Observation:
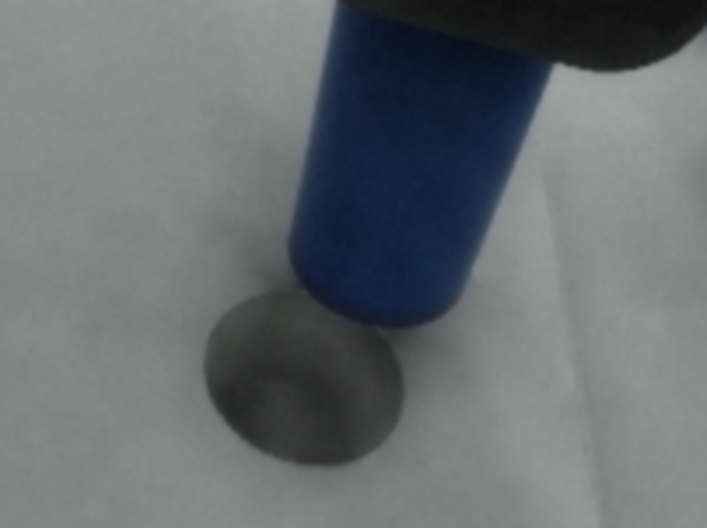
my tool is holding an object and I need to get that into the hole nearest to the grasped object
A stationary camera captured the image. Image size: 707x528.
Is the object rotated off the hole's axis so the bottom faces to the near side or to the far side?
far side

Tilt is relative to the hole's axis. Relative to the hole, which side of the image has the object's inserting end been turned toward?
Right

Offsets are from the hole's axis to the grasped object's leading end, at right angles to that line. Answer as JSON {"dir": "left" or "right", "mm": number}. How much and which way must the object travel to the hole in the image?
{"dir": "left", "mm": 2}

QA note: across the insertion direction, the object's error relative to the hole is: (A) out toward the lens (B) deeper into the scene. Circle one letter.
B

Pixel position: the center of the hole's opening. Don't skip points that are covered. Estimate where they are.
(306, 371)

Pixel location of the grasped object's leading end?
(377, 258)

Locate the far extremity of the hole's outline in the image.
(337, 301)

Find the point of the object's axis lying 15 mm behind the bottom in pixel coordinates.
(414, 130)

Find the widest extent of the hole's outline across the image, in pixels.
203

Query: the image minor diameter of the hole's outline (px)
165

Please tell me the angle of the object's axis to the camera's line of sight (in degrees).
43.2

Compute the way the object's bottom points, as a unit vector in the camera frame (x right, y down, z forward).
[-0.16, 0.73, 0.66]

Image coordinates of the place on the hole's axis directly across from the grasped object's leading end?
(320, 338)

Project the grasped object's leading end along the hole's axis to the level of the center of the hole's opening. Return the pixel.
(363, 291)
